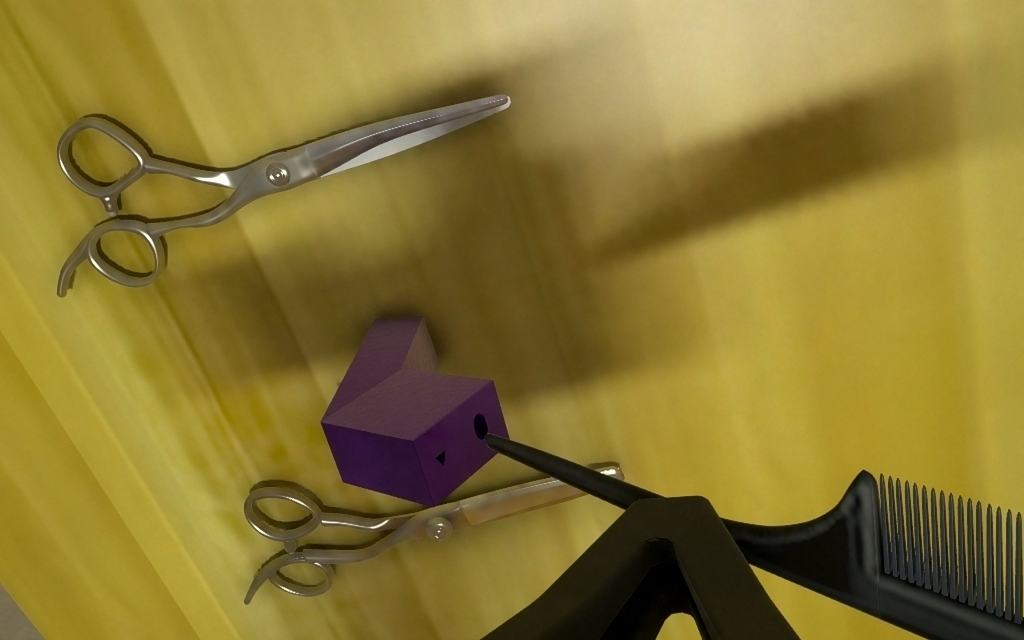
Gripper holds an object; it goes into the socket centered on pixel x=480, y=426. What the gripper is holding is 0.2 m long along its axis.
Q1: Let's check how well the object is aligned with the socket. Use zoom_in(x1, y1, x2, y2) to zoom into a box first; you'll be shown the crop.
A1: zoom_in(380, 330, 600, 550)
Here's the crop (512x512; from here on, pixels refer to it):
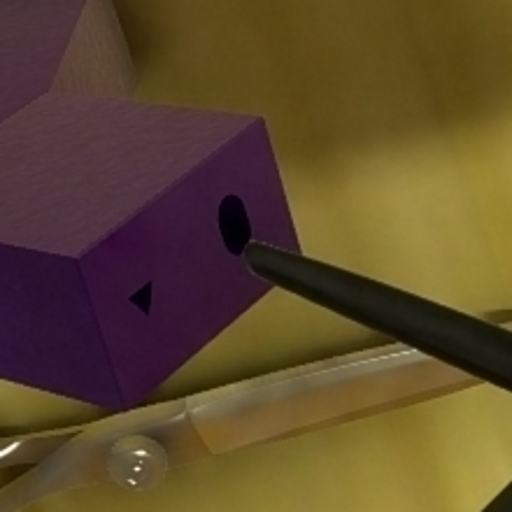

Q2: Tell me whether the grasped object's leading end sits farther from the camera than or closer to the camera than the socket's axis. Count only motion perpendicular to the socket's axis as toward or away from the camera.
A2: Closer

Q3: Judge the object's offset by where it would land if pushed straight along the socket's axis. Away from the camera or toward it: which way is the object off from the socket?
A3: toward

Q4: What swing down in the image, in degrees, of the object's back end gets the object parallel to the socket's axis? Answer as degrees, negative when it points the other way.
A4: -7

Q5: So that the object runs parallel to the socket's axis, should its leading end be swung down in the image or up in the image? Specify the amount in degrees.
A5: Down, 7°

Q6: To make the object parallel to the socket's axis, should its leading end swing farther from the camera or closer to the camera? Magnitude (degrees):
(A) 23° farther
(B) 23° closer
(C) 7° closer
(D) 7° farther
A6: C

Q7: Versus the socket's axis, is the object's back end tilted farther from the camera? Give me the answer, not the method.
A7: No

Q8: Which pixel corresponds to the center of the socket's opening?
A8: (234, 225)

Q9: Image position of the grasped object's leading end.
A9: (247, 255)

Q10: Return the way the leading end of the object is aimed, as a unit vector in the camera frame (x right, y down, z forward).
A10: [-0.65, -0.14, 0.75]

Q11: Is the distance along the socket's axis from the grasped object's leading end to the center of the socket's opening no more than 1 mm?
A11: No

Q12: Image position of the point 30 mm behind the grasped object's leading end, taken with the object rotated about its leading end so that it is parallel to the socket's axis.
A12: (474, 297)

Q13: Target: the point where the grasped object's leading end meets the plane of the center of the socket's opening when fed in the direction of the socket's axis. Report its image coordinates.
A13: (186, 244)

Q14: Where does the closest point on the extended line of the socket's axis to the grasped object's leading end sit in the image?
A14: (295, 235)
